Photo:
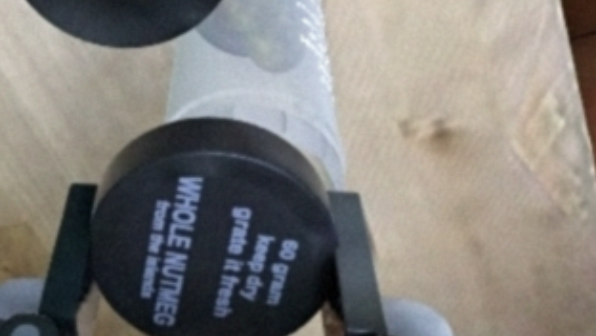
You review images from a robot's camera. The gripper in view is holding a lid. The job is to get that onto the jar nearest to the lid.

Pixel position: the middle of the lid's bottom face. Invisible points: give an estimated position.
(210, 220)

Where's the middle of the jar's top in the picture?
(247, 199)

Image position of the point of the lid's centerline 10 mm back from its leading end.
(210, 249)

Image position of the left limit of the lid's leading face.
(93, 214)

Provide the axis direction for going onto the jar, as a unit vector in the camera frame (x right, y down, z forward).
[0.16, -0.59, 0.79]

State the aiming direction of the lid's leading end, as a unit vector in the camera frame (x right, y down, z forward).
[0.11, -0.45, 0.89]

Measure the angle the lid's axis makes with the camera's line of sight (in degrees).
35°

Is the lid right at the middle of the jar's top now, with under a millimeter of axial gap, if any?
no

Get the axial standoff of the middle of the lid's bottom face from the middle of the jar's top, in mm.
18.8 mm

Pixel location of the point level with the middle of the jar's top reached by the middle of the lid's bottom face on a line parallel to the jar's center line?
(215, 164)

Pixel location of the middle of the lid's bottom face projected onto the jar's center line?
(244, 257)

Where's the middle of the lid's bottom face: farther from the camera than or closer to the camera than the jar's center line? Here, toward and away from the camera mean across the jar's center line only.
closer

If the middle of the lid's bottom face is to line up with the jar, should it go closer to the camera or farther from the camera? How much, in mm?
farther, 10.3 mm

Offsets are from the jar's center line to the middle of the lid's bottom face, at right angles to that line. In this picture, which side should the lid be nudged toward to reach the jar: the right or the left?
It should be nudged toward the right.

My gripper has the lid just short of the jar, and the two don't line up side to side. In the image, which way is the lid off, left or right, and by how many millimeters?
Left, 7.8 mm

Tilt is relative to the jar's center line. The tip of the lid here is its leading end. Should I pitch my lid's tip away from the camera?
No.

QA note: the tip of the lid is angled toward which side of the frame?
Left

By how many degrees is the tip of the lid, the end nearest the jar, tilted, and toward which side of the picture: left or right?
3° to the left

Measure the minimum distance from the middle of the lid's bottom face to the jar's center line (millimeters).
13.0 mm
